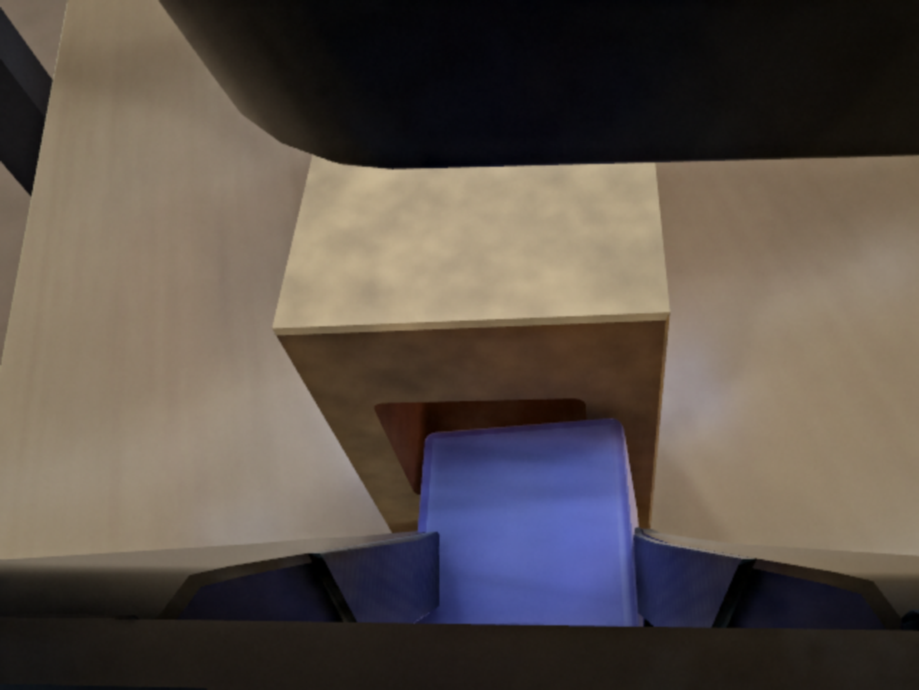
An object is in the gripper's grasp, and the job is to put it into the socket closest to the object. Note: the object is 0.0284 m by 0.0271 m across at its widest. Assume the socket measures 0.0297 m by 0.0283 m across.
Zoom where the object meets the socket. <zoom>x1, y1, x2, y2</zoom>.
<zoom>280, 200, 770, 690</zoom>
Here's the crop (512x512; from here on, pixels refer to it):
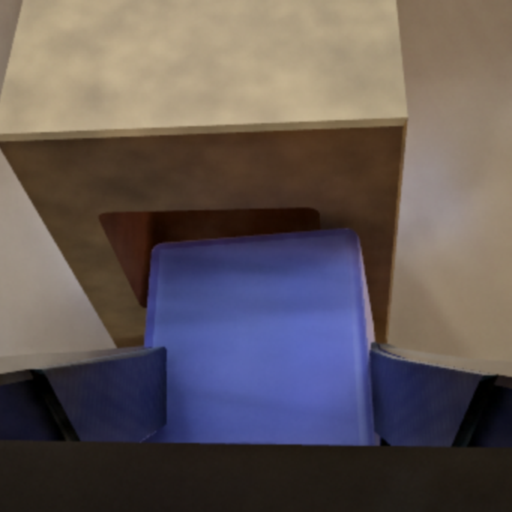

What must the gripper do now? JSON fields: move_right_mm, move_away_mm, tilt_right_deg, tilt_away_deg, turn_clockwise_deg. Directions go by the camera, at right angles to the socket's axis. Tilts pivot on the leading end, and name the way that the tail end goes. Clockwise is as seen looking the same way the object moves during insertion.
{"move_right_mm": -6.9, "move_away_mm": -3.3, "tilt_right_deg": -1, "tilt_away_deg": 1, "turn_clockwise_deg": 5}

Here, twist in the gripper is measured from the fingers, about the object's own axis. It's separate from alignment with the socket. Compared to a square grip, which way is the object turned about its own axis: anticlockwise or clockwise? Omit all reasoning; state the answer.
anticlockwise

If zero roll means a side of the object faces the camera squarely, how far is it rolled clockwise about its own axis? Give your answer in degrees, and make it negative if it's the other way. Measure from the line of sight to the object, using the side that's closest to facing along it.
-9.2
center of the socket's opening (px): (219, 264)
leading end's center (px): (268, 281)
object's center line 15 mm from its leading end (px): (269, 384)
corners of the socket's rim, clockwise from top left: (95, 212), (319, 207), (325, 307), (141, 308)
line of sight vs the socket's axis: 63.3°
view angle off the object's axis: 63.0°
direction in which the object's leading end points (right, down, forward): [0.05, -0.81, 0.58]

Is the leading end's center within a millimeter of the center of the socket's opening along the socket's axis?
yes
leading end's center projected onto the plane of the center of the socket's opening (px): (268, 276)
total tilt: 1.6°
